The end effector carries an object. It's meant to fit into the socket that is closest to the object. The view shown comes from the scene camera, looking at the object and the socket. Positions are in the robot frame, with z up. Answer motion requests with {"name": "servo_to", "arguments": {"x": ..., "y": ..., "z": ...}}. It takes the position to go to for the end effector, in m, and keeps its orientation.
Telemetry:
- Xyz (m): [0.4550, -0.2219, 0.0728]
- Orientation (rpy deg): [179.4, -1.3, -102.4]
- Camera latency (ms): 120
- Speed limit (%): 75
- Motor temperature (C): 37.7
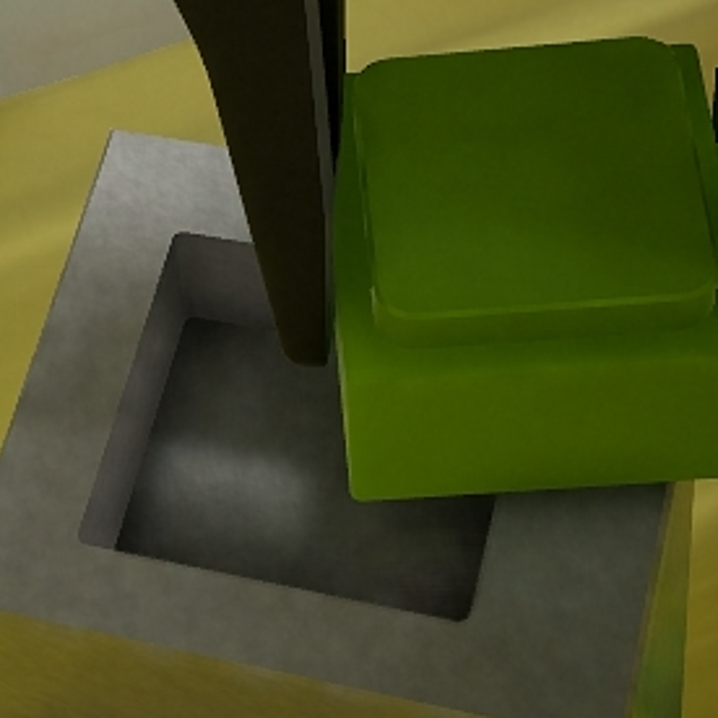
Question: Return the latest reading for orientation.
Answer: [179.4, -1.3, -102.4]
